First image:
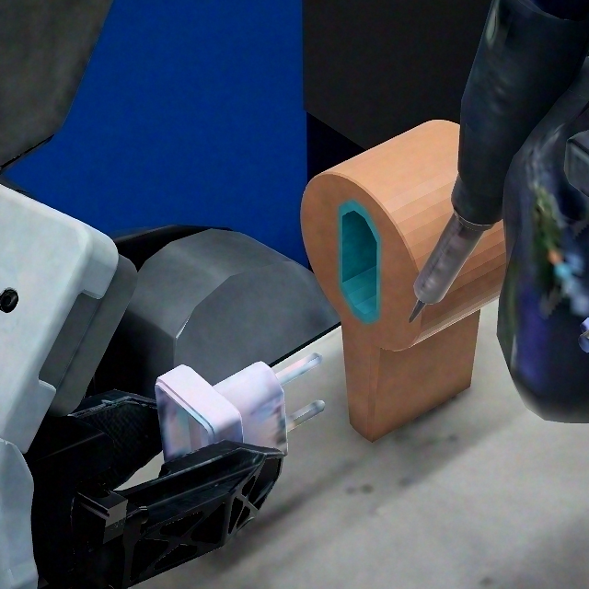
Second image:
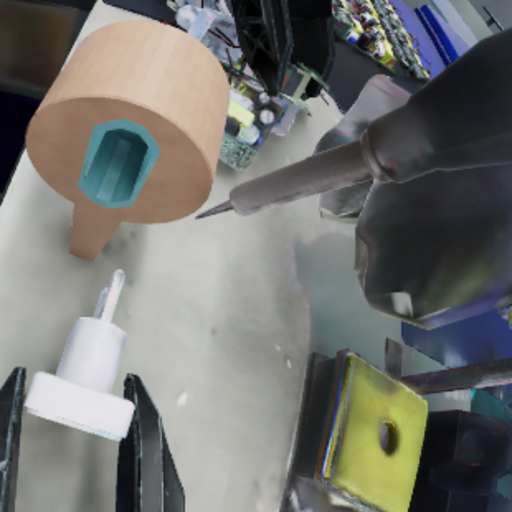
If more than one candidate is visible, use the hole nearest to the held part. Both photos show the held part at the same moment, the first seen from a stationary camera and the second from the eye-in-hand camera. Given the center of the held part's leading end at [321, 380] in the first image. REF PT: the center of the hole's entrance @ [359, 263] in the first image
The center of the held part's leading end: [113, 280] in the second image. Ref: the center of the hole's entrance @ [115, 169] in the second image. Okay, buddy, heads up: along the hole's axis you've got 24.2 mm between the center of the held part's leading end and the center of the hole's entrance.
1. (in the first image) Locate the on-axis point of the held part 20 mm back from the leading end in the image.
[267, 411]
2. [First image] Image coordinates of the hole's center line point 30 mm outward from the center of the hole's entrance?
[278, 304]
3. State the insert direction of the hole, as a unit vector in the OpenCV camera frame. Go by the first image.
[0.79, -0.41, 0.46]
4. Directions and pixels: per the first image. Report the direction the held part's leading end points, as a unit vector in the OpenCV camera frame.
[0.79, -0.43, 0.44]
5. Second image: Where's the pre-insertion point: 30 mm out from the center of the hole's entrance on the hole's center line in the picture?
[83, 253]
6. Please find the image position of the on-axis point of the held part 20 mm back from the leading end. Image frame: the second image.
[95, 337]
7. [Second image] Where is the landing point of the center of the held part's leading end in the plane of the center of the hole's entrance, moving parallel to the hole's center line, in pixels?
[133, 220]
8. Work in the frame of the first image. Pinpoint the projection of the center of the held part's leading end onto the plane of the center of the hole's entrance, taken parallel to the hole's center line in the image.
[385, 345]
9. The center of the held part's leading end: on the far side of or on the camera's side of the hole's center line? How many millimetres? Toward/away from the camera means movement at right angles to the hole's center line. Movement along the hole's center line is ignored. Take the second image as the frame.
24 mm to the far side
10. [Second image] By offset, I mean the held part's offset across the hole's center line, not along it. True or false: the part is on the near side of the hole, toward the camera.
False
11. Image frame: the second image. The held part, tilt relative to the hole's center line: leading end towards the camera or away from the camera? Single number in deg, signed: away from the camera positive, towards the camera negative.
-1.7
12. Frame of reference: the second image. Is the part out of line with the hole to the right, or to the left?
right
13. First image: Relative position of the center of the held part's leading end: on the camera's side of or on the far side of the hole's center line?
far side
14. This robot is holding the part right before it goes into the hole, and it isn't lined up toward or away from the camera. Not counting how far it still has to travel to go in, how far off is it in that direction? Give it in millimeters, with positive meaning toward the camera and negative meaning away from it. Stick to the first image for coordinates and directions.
-9 mm
